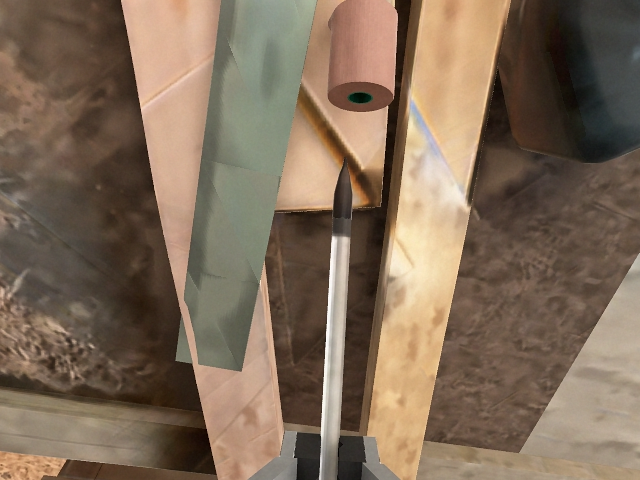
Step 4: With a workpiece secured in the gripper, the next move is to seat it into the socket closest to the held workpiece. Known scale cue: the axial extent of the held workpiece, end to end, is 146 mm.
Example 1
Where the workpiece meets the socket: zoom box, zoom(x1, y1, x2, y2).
zoom(280, 80, 460, 260)
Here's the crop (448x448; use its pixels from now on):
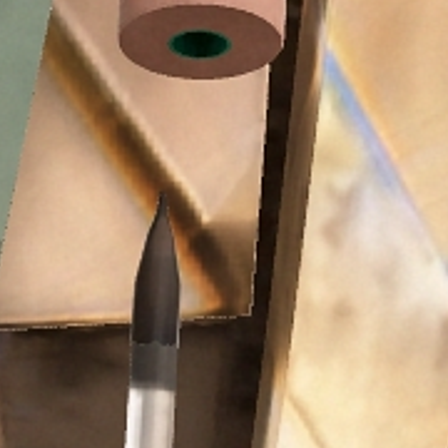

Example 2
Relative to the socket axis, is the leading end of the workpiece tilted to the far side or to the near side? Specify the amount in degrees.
near side, 3°

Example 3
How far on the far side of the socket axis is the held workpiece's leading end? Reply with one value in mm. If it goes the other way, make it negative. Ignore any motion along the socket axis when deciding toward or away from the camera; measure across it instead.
3.4

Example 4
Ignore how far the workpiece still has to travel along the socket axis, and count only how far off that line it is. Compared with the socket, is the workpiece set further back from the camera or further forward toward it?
Further back

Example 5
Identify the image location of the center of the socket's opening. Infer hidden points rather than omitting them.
(199, 44)

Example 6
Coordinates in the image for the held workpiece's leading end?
(162, 192)

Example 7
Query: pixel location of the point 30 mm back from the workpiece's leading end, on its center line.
(152, 378)

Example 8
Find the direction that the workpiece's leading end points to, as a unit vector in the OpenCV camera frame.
[0.06, -1.00, 0.04]

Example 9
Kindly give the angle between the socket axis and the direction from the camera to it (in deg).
64°

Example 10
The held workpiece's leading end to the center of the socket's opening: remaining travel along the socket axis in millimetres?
23.3 mm

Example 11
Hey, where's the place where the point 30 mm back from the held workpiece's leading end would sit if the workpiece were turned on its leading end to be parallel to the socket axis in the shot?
(151, 377)

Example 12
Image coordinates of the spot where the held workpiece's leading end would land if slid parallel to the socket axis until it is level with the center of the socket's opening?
(170, 53)

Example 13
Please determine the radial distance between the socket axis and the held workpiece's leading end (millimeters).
5.7 mm
